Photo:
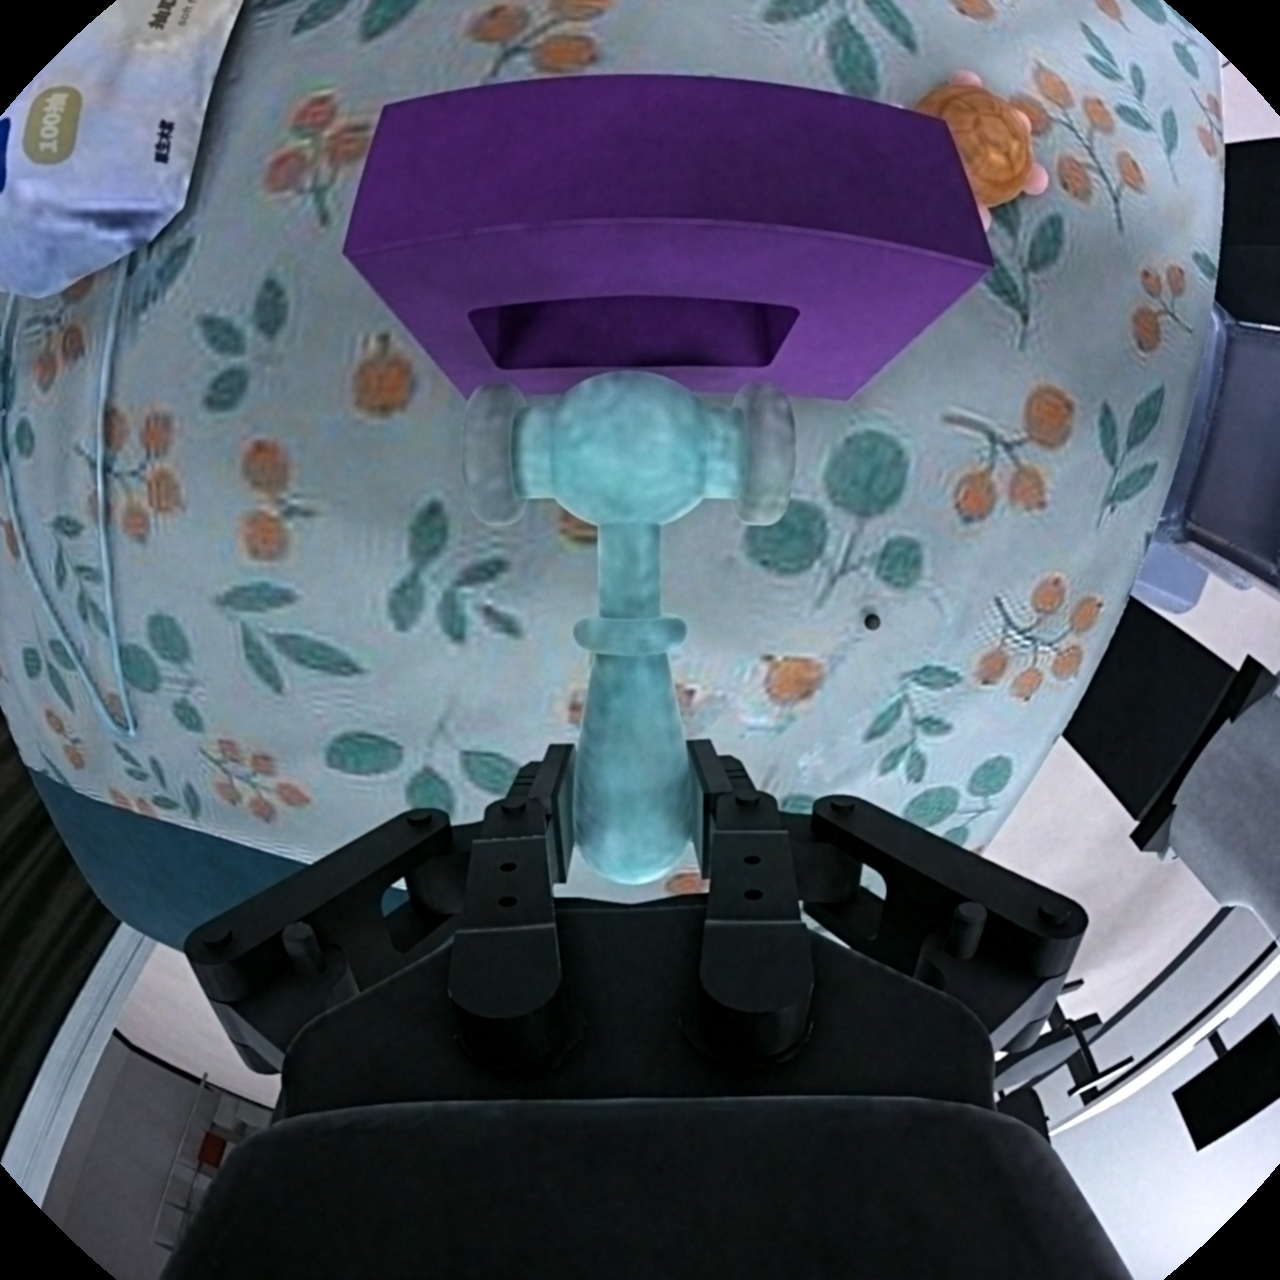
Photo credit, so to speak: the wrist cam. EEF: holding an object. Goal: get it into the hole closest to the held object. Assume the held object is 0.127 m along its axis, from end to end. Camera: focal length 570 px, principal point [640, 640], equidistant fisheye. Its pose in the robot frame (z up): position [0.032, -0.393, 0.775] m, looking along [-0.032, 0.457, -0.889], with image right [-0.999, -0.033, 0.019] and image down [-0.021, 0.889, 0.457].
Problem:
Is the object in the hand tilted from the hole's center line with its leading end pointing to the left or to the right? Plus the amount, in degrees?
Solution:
1° right

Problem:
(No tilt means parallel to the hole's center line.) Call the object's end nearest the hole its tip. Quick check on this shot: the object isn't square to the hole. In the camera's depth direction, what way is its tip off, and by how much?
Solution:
Toward the camera, 5°

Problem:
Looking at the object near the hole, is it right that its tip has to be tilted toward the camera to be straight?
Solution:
No

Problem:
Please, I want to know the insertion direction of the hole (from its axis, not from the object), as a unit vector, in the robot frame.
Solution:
[0.03, -0.91, -0.40]

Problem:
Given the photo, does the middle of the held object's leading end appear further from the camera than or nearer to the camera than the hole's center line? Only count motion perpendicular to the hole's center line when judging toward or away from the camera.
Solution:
Further

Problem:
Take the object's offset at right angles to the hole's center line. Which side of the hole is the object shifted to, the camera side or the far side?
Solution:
The far side, 2 mm.

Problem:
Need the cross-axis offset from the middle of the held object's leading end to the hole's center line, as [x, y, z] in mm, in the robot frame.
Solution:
[-1.2, -1.0, 2.2]

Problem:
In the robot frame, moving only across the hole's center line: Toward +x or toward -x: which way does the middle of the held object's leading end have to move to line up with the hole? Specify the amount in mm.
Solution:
1 mm -x

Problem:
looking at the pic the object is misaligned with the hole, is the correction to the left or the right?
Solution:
to the right

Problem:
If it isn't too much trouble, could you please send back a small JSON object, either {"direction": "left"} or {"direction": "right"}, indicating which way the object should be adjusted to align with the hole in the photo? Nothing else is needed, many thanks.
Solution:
{"direction": "right"}
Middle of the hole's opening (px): [633, 335]
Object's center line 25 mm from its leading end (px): [628, 476]
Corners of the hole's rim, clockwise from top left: [461, 306], [806, 303], [767, 370], [499, 373]
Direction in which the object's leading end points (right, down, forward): [0.00, -0.99, -0.15]
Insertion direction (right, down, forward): [-0.01, -1.00, -0.06]
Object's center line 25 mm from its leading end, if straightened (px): [629, 475]
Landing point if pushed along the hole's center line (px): [628, 340]
